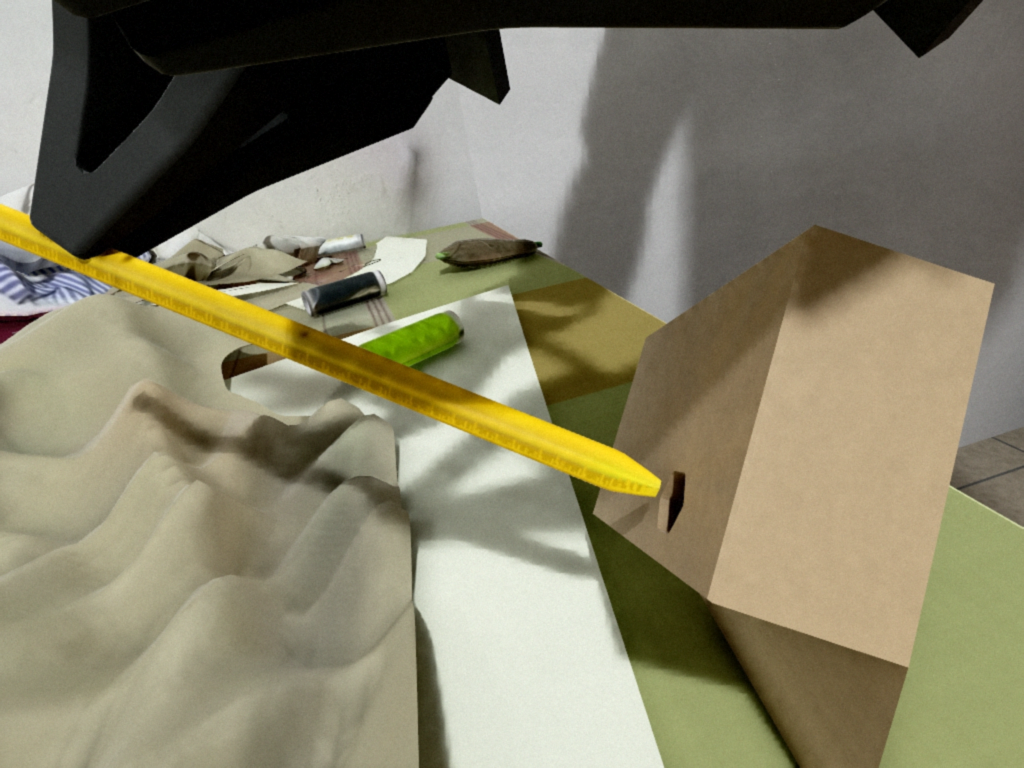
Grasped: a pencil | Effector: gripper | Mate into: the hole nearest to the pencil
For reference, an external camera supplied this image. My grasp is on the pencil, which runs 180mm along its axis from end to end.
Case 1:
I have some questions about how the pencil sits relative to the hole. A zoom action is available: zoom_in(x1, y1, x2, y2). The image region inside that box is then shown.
zoom_in(510, 380, 780, 650)
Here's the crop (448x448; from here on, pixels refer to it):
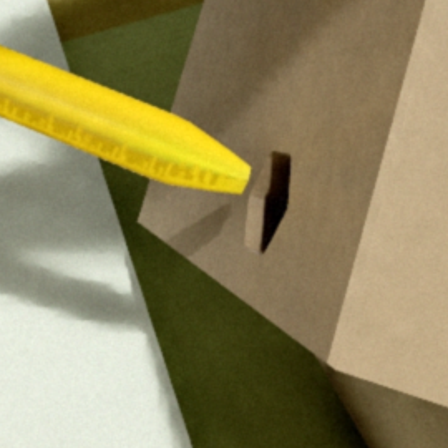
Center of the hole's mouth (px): (267, 201)
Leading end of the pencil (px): (248, 181)
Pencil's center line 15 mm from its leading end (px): (110, 126)
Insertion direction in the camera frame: [0.95, 0.31, 0.00]
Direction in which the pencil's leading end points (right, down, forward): [0.92, 0.36, -0.14]
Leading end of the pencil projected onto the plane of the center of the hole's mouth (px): (265, 187)
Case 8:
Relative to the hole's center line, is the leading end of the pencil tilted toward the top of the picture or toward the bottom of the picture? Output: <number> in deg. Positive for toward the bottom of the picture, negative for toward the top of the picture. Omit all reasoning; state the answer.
4
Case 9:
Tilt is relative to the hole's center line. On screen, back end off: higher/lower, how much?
Higher, 4°
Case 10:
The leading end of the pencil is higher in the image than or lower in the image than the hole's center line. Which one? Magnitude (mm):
1.3 mm higher
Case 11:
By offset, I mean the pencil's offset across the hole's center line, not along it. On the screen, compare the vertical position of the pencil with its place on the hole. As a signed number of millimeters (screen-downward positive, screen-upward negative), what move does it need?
+1.3 mm
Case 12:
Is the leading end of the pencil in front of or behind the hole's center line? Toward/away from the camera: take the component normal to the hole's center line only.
Behind
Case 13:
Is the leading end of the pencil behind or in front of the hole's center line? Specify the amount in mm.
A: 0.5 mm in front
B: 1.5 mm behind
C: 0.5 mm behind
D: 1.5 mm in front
B
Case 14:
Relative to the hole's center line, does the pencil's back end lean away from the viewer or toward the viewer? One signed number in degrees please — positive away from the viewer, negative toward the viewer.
8
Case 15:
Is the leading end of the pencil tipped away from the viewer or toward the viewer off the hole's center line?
Toward
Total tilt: 9 degrees
